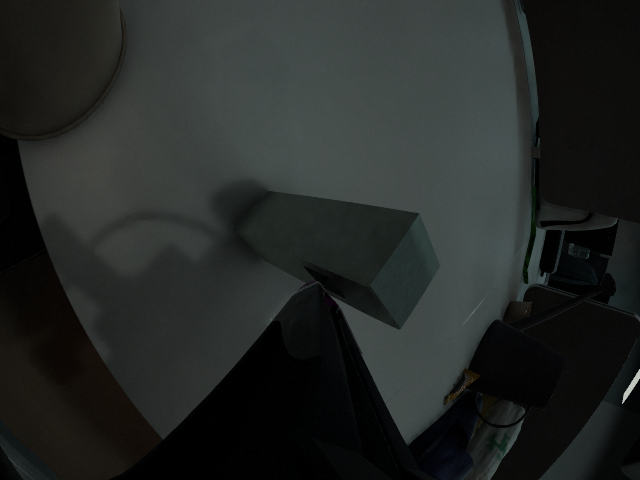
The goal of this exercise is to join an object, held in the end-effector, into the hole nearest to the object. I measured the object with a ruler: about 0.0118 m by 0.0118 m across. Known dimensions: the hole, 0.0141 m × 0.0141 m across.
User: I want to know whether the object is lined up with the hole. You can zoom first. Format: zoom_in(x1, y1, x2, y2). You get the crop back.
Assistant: zoom_in(280, 260, 380, 360)
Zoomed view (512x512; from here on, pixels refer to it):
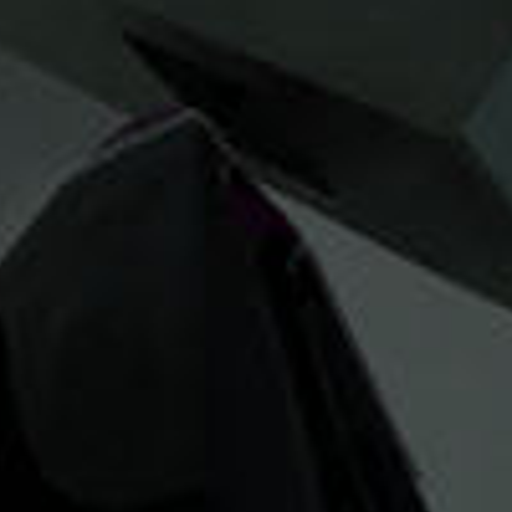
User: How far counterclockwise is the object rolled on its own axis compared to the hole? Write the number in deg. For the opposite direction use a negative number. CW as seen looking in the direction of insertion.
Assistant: 20
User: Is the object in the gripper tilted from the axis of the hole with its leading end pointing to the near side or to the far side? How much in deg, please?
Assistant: 11 degrees to the near side
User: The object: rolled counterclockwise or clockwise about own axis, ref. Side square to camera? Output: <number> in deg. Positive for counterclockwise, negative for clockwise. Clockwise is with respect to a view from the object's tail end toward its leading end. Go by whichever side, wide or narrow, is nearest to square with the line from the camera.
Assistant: -24
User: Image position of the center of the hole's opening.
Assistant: [226, 113]
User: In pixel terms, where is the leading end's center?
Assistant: [242, 169]
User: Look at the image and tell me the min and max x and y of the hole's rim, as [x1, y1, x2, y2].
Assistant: [111, 24, 343, 203]
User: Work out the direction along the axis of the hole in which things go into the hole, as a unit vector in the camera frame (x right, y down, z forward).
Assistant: [0.61, -0.73, 0.30]
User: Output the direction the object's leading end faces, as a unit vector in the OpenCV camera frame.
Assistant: [0.74, -0.67, 0.10]
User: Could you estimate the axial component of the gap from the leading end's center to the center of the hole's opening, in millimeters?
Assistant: 2
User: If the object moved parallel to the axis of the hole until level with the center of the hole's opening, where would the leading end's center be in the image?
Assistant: [263, 141]
